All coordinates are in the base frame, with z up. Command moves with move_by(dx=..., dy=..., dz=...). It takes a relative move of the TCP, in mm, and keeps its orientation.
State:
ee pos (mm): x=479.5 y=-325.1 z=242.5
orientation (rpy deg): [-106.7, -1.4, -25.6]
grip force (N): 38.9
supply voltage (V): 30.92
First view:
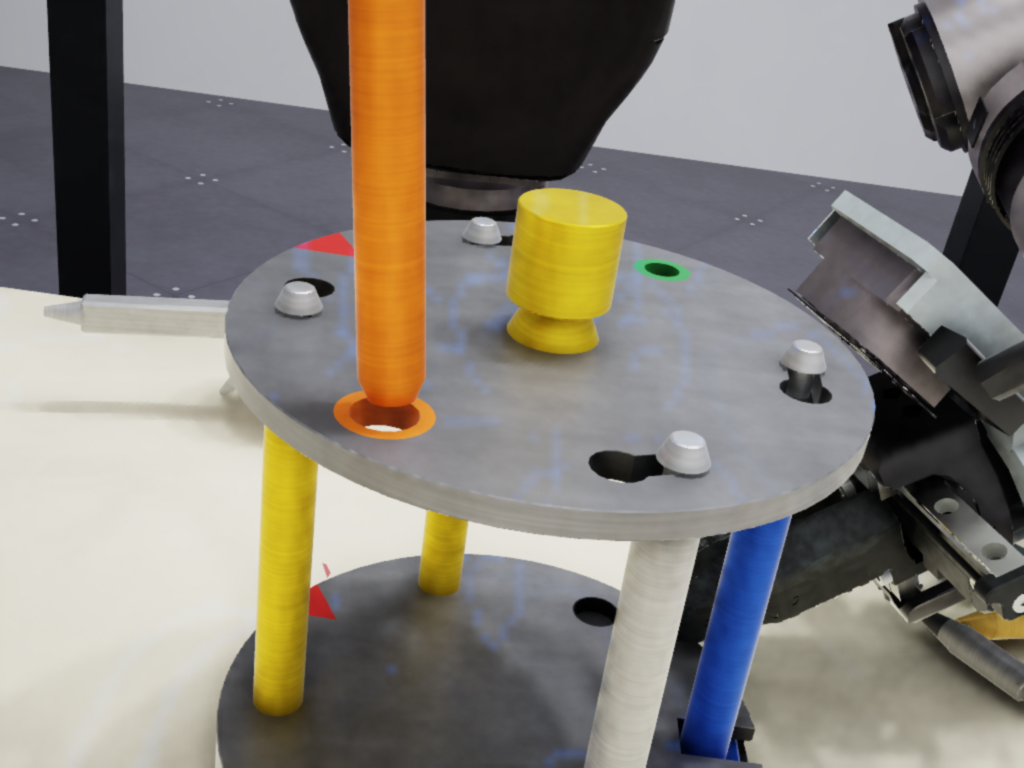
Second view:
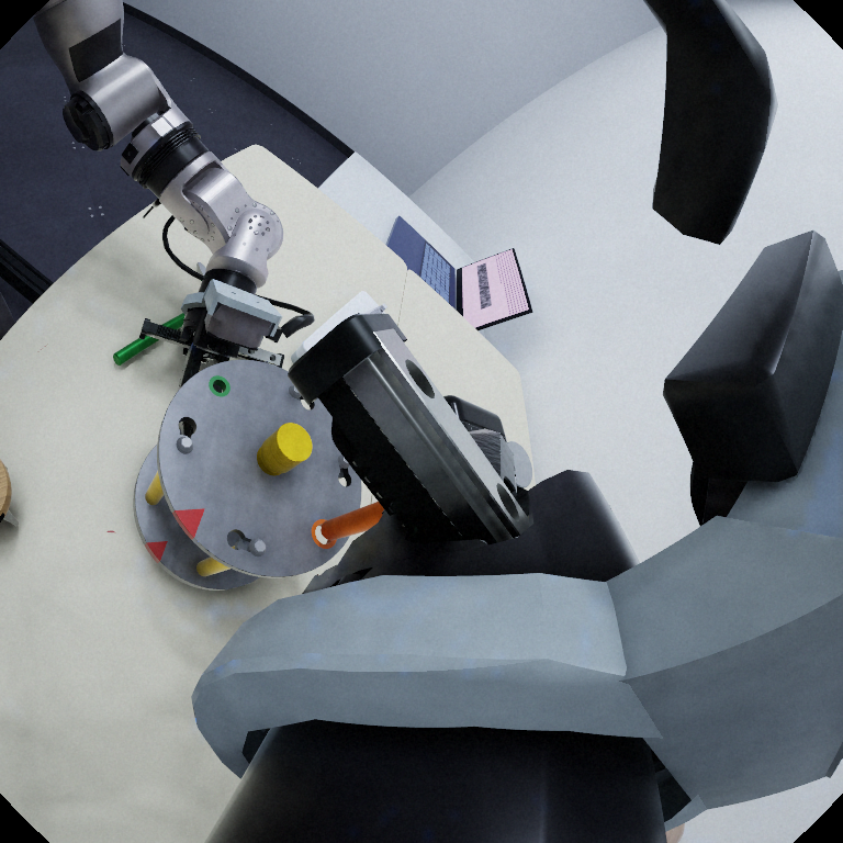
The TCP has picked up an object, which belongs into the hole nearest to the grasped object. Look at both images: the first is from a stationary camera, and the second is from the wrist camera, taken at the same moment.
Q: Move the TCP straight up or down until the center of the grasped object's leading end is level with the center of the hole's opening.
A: move_by(dx=0.0, dy=0.0, dz=-3.2)
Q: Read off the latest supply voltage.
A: 30.92 V
